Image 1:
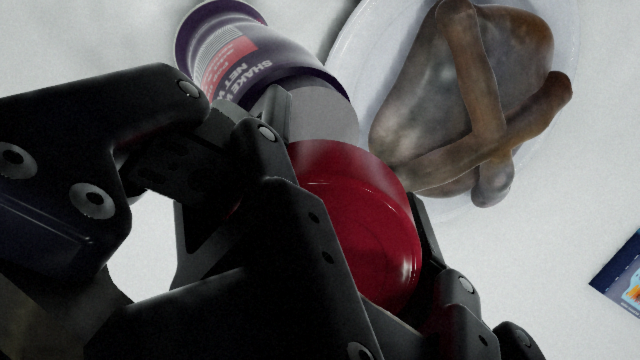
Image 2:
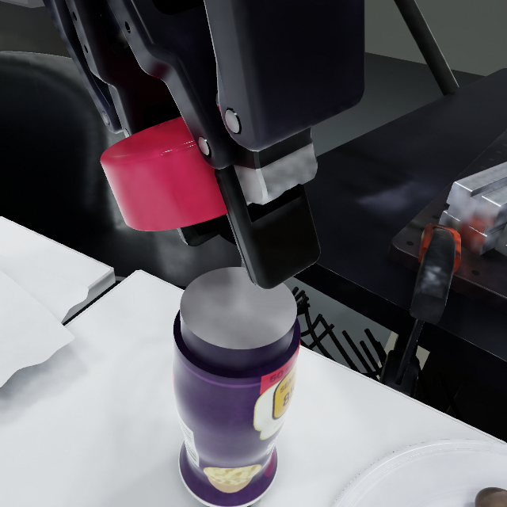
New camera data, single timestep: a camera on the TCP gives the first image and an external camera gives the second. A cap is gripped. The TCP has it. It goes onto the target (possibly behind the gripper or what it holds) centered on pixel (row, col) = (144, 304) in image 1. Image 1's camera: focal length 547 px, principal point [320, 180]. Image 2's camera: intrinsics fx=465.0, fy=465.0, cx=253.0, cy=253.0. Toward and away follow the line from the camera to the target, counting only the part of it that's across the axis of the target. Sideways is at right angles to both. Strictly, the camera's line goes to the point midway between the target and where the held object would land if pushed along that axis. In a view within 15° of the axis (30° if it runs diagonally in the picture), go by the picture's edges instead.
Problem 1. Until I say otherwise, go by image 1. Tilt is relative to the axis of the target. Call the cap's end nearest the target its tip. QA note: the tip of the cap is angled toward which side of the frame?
Right
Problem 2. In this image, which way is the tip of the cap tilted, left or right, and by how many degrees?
Right, 16 degrees
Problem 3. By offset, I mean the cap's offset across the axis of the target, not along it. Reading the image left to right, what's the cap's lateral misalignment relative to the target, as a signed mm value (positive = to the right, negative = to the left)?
-11.6 mm
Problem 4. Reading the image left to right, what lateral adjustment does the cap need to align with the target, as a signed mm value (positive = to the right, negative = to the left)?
+11.6 mm
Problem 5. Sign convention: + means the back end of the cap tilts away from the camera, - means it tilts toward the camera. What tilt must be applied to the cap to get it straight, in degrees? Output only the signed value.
+16
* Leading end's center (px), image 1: [317, 224]
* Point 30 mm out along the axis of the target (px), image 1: [341, 189]
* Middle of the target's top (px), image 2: [238, 304]
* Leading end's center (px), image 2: [204, 192]
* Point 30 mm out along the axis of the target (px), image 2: [243, 236]
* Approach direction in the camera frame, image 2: [-0.07, 0.79, 0.61]
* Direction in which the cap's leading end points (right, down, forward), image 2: [0.27, 0.86, 0.43]
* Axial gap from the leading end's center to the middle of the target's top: 43.1 mm
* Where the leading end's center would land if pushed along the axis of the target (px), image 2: [203, 295]
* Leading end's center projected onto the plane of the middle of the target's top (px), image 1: [267, 152]
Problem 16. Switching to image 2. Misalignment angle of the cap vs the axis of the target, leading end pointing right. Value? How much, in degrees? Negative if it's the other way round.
19
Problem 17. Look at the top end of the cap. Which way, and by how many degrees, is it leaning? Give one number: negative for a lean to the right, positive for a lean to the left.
+19°
